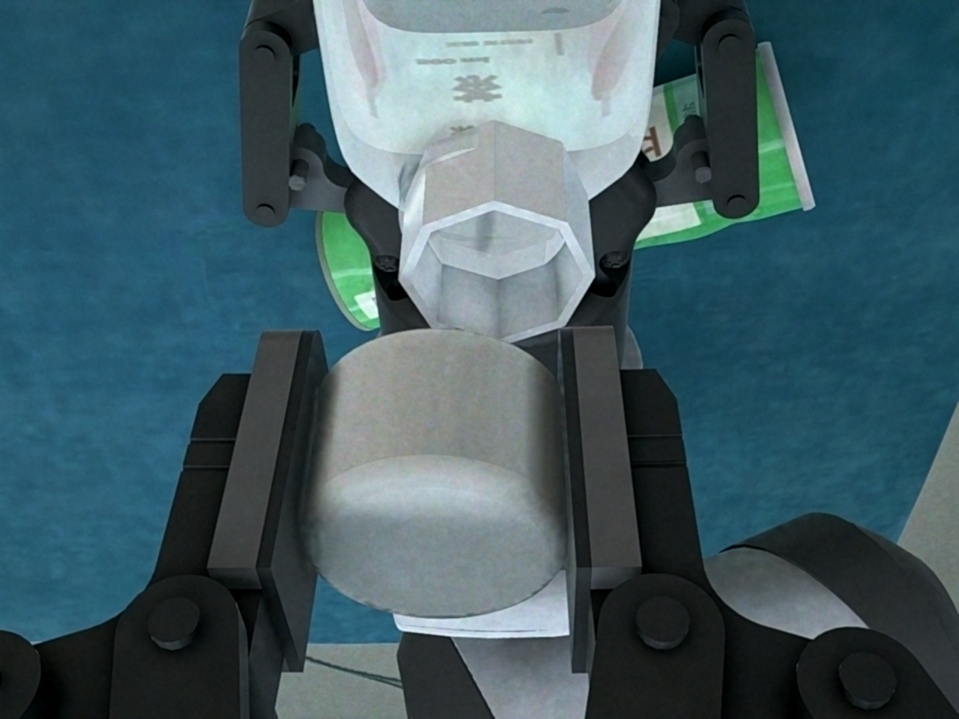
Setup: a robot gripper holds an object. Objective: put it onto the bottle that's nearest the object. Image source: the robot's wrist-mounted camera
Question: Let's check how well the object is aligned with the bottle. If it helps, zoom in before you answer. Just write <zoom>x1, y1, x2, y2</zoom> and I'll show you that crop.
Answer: <zoom>220, 190, 710, 680</zoom>
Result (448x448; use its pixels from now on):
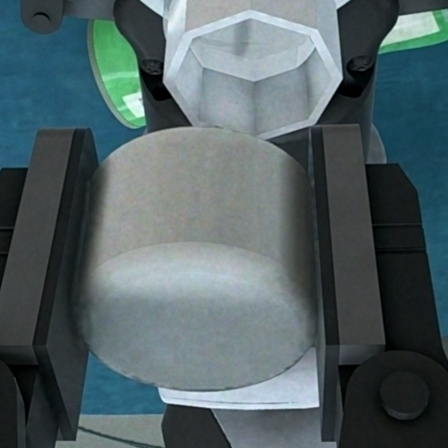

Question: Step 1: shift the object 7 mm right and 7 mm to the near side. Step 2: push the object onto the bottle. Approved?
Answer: Yes. It's already straight, so go ahead.
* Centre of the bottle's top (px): [252, 80]
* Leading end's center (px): [202, 206]
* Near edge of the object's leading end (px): [202, 125]
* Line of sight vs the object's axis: 50 degrees
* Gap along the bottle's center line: 18 mm
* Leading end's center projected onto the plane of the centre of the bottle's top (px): [207, 115]
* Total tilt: 0 degrees
